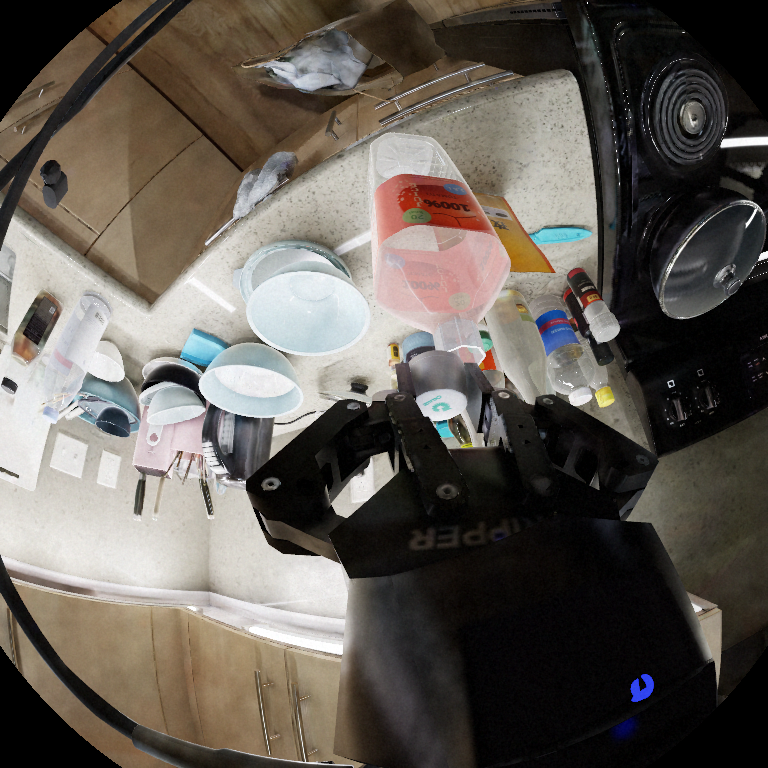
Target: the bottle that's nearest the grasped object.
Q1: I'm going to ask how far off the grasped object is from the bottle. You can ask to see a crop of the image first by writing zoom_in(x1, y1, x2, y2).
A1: zoom_in(340, 270, 540, 470)
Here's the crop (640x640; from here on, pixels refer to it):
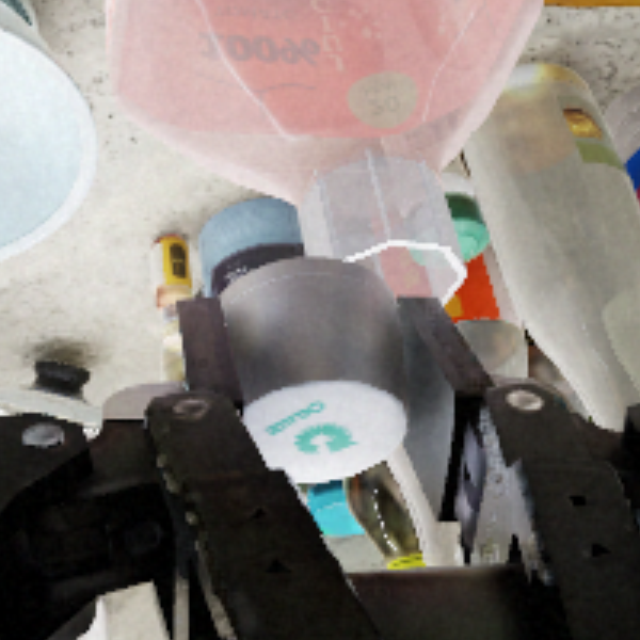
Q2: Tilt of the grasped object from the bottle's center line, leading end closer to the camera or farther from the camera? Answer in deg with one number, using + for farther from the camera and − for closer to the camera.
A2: +8.3
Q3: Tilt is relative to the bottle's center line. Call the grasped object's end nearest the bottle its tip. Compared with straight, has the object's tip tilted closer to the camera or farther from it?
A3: Farther from the camera.
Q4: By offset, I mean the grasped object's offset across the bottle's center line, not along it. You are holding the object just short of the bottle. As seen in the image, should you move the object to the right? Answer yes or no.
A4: Yes
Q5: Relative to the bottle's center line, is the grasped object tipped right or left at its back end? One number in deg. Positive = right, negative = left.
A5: -0.8
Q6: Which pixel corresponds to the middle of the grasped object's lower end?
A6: (302, 321)
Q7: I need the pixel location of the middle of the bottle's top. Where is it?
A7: (391, 286)
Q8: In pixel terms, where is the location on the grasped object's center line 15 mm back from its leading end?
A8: (312, 393)
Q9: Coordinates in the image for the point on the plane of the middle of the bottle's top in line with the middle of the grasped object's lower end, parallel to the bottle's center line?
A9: (298, 296)
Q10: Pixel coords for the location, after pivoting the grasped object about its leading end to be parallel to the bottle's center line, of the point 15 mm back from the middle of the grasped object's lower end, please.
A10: (315, 399)
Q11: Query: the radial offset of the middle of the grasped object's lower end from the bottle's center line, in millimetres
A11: 16
